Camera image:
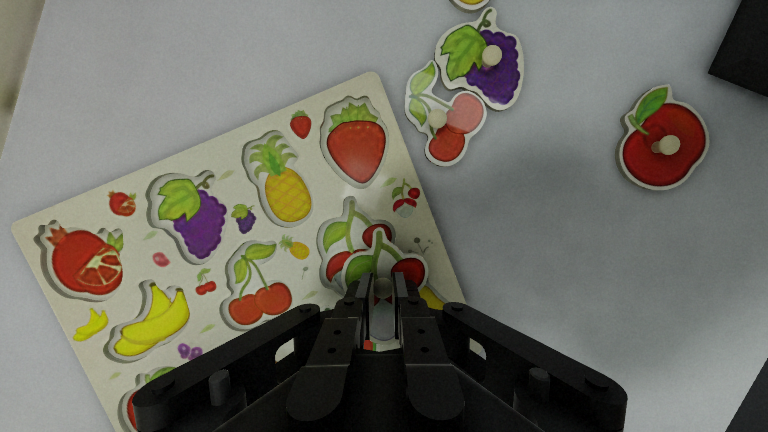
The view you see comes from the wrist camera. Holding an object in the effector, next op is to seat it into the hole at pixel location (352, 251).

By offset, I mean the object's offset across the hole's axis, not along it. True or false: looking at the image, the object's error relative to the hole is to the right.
True
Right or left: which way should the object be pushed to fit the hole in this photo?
It should be pushed to the left.
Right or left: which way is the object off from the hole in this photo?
It's off to the right.
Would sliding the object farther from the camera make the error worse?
Yes
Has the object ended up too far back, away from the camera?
Yes
